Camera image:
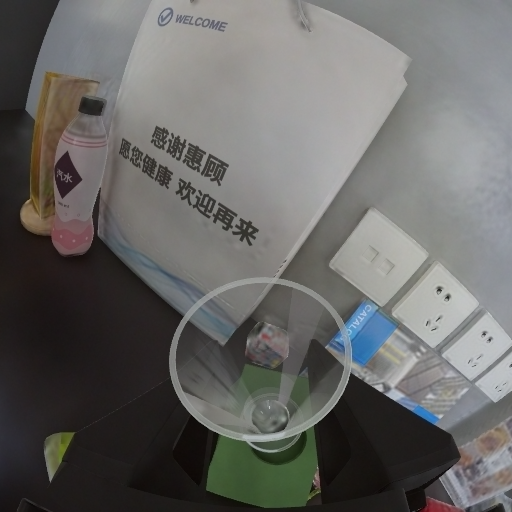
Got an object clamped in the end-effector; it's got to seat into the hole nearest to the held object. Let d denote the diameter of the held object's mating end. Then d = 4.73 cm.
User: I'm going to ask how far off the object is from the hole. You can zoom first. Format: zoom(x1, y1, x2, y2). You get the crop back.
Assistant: zoom(190, 300, 390, 500)
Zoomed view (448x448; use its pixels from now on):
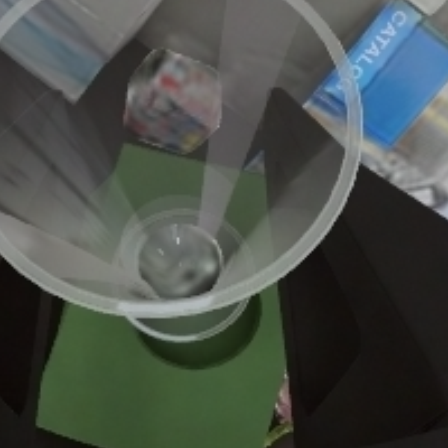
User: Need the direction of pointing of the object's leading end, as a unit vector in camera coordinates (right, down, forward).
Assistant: [0.08, 0.72, 0.69]
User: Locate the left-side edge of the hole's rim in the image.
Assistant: (130, 310)
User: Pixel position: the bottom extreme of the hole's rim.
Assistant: (197, 369)
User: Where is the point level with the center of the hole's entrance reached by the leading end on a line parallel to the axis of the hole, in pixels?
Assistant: (182, 280)
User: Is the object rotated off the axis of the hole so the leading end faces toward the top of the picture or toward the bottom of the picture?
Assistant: down
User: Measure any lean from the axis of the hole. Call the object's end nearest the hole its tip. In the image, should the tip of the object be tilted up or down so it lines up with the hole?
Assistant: up
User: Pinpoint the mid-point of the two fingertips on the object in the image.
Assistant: (165, 113)
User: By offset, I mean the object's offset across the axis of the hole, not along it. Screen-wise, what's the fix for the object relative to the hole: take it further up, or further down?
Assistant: Take it further down on the screen.
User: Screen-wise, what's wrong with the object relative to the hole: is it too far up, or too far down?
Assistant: It's too far up on the screen.
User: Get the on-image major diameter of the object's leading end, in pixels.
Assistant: 144 px
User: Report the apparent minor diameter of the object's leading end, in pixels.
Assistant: 131 px
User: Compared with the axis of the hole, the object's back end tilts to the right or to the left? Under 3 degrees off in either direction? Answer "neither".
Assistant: neither
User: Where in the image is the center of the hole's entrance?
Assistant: (196, 309)
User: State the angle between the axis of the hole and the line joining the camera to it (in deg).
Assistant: 1 degree
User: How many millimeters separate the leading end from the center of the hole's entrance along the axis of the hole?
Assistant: Hard to tell when looking along the axis: roughly 24 to 48 mm. A side view would help.
